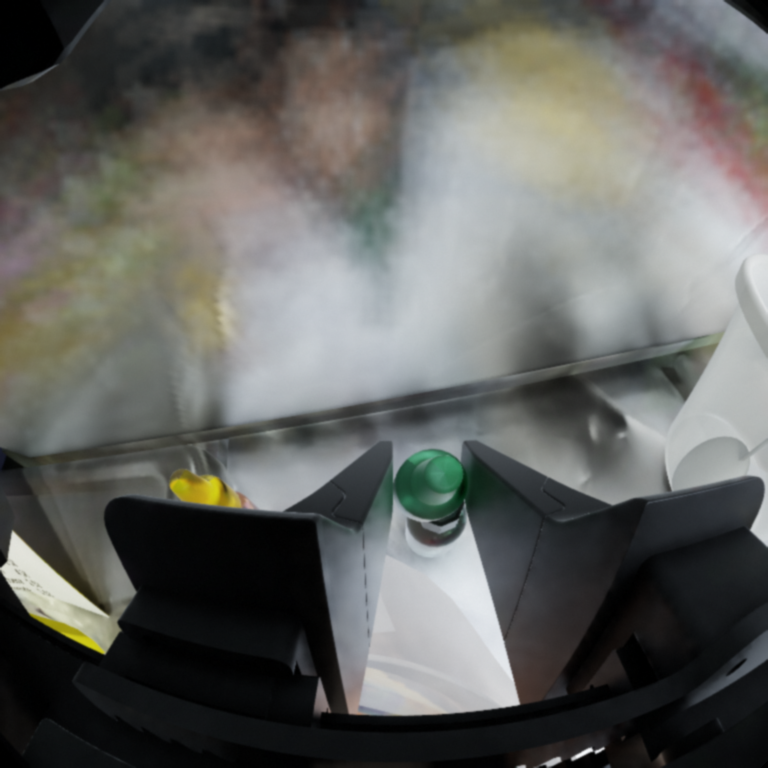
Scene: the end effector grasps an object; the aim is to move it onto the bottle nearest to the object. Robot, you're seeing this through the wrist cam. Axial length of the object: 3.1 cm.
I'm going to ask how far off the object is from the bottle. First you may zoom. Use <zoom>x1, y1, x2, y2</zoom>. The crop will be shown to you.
<zoom>350, 420, 500, 570</zoom>
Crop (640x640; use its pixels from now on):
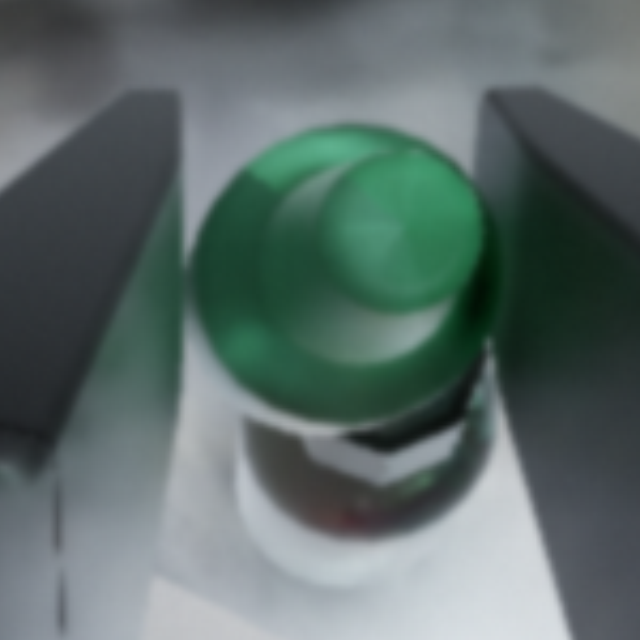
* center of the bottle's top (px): (384, 354)
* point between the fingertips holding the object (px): (314, 163)
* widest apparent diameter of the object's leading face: 287 px
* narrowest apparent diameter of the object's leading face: 276 px
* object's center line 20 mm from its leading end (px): (354, 251)
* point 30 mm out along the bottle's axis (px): (403, 209)
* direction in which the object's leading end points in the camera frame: [0.02, 0.40, 0.92]
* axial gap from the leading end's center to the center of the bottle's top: 0.0114 m
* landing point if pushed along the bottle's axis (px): (324, 342)
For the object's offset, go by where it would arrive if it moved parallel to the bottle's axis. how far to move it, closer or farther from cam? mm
closer, 0.7 mm
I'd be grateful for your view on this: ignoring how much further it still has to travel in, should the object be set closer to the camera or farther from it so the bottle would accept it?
closer
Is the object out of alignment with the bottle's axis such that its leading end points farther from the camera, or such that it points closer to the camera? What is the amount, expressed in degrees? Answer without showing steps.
11 deg farther
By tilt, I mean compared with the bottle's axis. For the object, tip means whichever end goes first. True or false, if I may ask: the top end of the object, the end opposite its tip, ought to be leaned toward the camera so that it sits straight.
False
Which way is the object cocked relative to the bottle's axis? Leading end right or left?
left
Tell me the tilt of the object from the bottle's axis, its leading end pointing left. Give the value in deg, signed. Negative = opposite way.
+6
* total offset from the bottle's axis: 0.0047 m
